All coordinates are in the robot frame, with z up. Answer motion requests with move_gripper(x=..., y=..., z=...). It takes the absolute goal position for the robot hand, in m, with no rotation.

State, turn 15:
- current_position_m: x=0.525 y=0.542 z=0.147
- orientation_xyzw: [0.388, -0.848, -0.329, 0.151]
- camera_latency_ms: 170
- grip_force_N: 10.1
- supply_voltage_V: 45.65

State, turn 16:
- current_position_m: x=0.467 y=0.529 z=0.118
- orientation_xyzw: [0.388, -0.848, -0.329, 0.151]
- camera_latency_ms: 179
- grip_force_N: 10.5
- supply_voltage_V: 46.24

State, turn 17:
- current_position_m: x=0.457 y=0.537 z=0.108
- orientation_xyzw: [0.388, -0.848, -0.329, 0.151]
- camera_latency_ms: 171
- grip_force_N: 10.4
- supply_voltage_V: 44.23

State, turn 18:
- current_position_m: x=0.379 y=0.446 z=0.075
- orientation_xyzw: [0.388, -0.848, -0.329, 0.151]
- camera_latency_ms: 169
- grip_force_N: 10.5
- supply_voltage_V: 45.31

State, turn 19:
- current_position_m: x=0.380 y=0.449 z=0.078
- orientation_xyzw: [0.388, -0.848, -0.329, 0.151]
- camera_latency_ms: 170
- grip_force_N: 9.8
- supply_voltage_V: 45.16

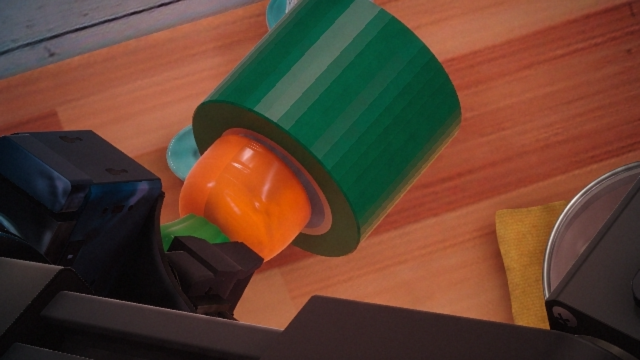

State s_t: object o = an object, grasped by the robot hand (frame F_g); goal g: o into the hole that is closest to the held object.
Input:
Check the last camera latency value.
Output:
170 ms
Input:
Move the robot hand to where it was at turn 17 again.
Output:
move_gripper(x=0.457, y=0.537, z=0.108)
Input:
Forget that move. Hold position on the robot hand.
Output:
move_gripper(x=0.380, y=0.449, z=0.078)
